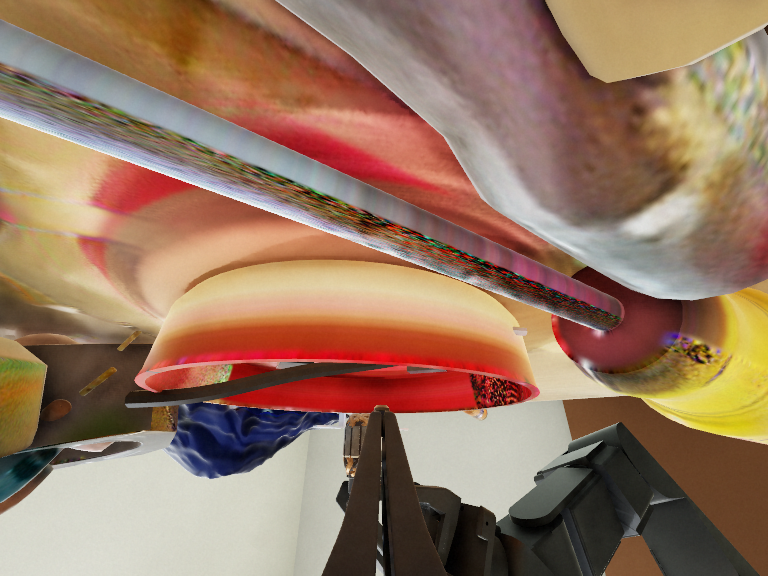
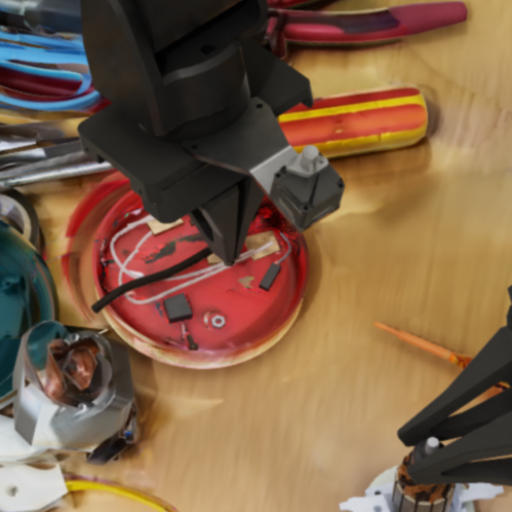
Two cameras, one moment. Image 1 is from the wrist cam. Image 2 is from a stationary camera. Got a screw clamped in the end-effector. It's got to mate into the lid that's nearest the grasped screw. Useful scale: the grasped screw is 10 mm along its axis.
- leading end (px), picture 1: [381, 405]
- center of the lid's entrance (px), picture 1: [349, 399]
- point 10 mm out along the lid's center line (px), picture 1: [347, 433]
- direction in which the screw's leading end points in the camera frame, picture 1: [0.02, -0.86, 0.52]
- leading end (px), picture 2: [229, 263]
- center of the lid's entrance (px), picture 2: [200, 261]
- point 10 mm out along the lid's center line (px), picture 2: [201, 251]
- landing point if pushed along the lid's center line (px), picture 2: [229, 264]
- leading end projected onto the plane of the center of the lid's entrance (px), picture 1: [381, 403]
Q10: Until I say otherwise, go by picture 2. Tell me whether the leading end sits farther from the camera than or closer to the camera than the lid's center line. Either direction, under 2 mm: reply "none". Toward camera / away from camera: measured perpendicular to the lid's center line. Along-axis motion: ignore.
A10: none
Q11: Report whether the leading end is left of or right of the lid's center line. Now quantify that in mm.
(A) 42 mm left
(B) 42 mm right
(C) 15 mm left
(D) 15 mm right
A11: D
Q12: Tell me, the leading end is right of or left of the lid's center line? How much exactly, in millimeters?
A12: 15 mm right
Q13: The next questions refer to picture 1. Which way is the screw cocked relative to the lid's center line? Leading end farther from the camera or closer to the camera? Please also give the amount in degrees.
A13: 4° farther
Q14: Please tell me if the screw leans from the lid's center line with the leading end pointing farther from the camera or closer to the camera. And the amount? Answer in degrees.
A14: 4° farther
